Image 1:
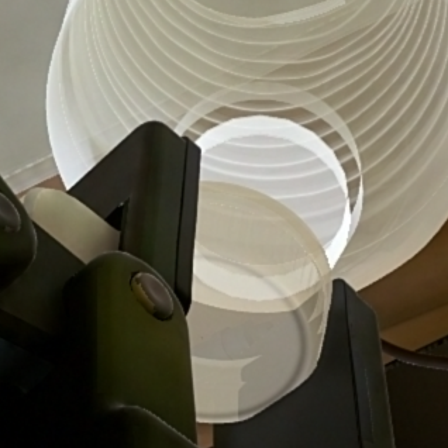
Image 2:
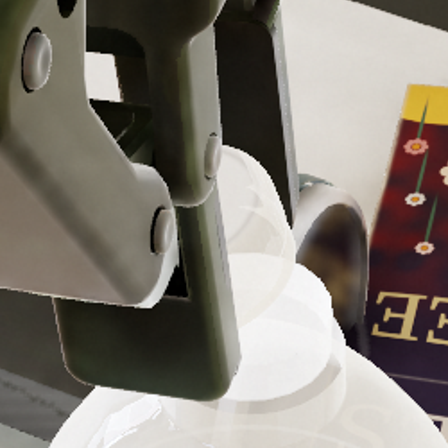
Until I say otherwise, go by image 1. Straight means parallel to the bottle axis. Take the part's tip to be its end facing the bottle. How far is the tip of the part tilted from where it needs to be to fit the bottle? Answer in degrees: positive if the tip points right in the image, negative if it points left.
+4.7°
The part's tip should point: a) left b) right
a
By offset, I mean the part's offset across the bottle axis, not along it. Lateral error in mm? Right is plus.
-5 mm
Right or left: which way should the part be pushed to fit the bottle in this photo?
It should be pushed to the right.
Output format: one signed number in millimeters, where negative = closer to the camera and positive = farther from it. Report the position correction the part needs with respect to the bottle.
-6
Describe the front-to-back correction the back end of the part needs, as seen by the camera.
Leaning toward the camera
